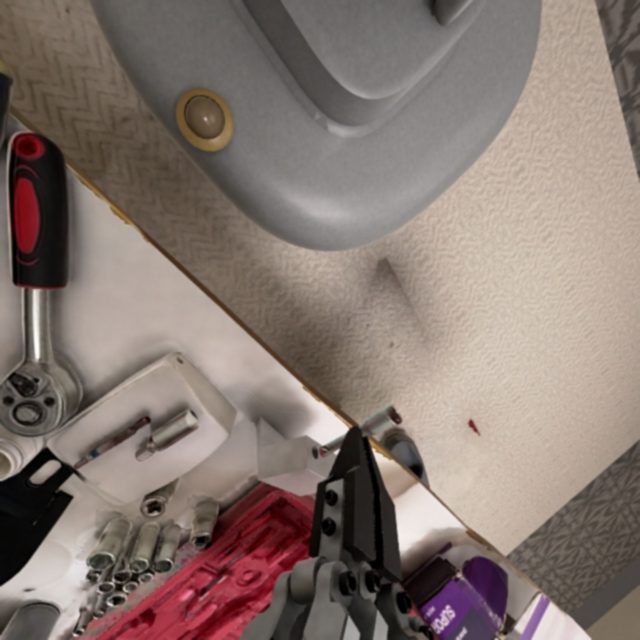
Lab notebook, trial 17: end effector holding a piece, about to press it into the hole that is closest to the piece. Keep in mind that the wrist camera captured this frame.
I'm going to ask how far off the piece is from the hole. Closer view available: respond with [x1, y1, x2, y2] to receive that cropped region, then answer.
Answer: [260, 400, 360, 500]
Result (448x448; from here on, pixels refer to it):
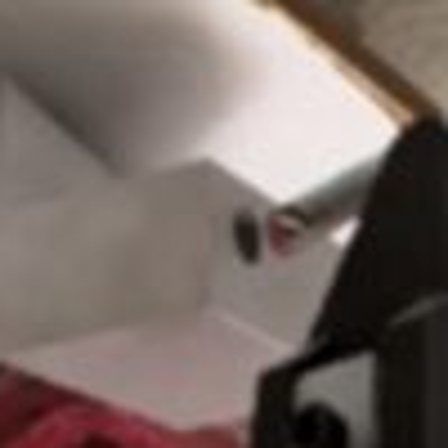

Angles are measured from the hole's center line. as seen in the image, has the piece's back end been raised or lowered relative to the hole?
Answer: it's been raised.

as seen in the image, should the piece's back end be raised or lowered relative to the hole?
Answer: it should be lowered.

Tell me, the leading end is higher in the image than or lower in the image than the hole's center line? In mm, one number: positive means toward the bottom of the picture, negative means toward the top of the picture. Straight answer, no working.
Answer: 1.0

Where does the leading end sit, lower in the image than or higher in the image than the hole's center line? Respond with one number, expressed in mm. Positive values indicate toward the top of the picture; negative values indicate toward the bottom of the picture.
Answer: -1.0

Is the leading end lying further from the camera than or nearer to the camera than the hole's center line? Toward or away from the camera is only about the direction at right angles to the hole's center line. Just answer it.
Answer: nearer

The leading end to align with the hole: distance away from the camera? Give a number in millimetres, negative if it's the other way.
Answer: 3.5

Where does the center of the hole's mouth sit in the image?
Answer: (247, 234)

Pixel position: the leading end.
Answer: (274, 237)

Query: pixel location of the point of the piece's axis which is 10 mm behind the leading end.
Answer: (339, 203)

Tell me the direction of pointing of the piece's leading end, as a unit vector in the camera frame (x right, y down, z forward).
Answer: [-0.79, 0.54, 0.28]

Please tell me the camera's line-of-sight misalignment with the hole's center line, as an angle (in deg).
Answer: 62°

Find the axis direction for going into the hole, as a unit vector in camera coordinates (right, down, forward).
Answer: [-0.87, 0.37, 0.33]

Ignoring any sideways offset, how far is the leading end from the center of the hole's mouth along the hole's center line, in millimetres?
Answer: 5.5 mm

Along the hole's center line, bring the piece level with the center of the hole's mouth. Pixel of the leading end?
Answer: (236, 246)

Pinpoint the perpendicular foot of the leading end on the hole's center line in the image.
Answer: (284, 225)

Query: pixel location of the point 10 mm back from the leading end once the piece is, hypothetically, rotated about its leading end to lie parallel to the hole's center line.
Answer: (345, 219)

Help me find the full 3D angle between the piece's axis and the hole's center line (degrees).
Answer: 11°
